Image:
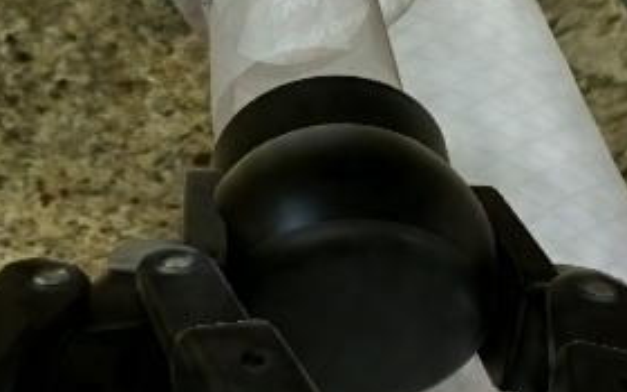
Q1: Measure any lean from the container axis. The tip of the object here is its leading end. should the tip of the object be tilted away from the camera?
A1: no
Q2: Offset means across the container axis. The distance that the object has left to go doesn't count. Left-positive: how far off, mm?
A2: -2.1 mm
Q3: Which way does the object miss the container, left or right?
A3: right
